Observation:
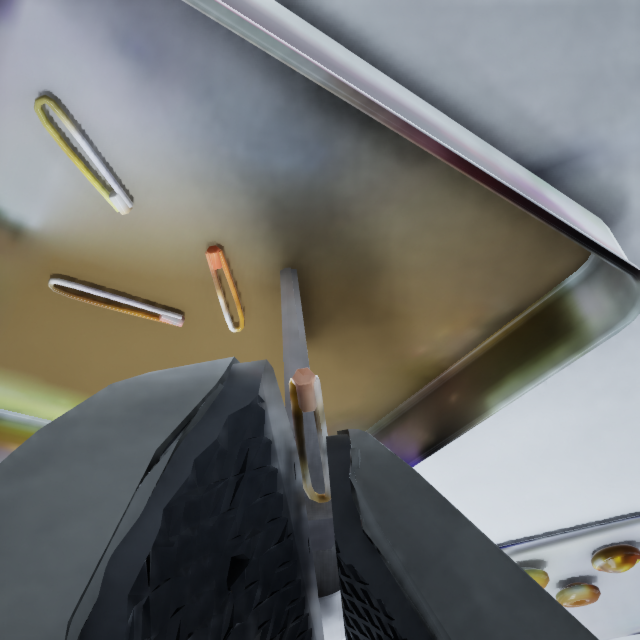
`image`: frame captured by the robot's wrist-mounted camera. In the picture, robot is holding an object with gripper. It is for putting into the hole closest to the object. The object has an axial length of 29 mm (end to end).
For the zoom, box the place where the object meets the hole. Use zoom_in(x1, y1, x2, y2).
zoom_in(220, 360, 430, 570)
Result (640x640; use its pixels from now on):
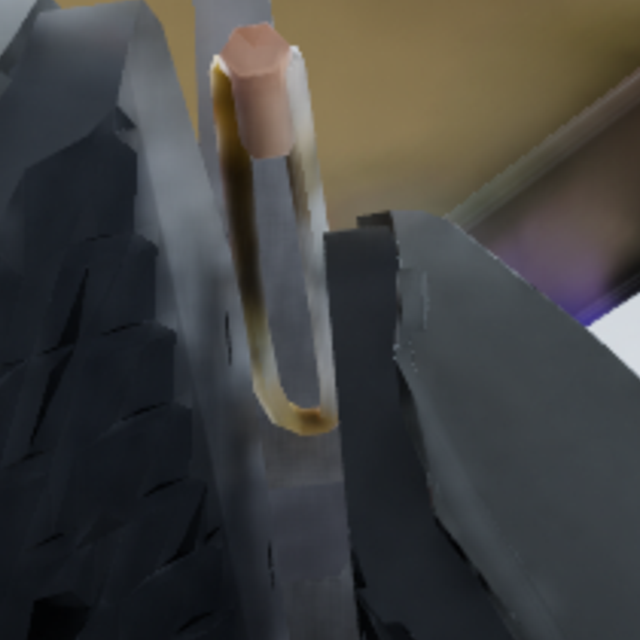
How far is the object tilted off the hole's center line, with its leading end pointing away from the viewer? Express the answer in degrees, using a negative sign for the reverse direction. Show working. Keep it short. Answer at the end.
If it were straight, the object would be seen about 24° from end-on
It's seen about 24° from end-on
Its rear end leans 24 - 24 = 0°
Answer: 0
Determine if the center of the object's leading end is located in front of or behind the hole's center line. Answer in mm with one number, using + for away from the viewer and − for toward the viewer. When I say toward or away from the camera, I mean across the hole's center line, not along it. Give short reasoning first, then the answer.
Leading end at (310, 428), hole at (276, 535)
Gap along the axis ≈ 1.1 mm
Pushed straight in, it lands at (311, 439)
Its miss has a component of 89.3 px away from the viewer
Scale that way ≈ 22.02 px/mm
Offset = 89.3 / 22.02 = 4.1 mm
Answer: +4.1
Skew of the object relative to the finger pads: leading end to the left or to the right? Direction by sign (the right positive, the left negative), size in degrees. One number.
-1
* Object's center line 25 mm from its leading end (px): (267, 116)
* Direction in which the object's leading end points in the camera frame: [0.06, 0.65, 0.76]
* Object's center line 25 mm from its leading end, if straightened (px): (273, 118)
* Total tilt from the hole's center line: 1°
